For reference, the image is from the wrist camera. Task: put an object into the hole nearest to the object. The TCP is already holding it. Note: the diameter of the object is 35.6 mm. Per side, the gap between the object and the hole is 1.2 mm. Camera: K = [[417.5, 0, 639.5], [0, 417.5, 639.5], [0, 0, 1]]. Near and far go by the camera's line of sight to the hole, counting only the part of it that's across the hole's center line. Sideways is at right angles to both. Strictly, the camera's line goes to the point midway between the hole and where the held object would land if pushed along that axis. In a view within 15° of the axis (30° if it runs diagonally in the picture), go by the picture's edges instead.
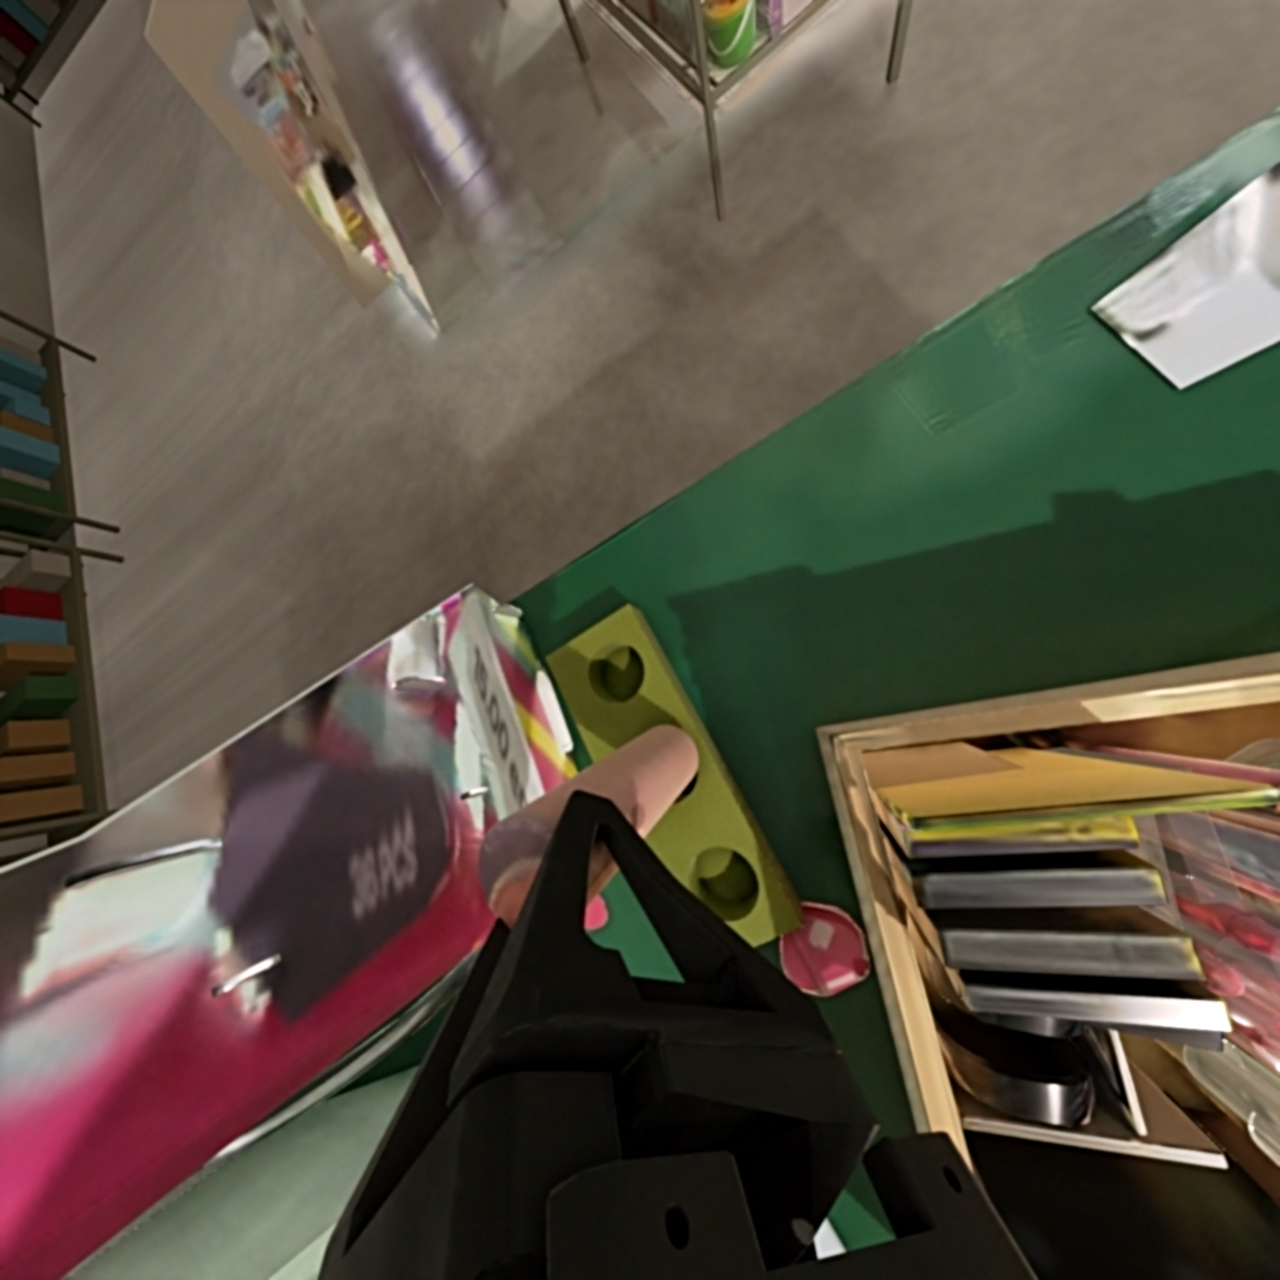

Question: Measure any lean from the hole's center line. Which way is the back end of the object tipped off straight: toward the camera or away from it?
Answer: The back end is tipped away from the camera.
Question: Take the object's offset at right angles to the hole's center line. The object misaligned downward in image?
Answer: No
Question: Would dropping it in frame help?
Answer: Yes
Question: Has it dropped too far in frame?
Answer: No
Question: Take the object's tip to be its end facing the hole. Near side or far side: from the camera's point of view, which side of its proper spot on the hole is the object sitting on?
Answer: Near side
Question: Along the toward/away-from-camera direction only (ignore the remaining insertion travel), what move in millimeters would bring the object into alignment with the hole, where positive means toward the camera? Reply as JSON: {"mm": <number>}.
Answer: {"mm": -8.2}
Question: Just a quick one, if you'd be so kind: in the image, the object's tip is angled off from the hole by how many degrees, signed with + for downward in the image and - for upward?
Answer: -5°
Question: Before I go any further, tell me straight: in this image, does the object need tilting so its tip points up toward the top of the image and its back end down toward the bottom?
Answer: No
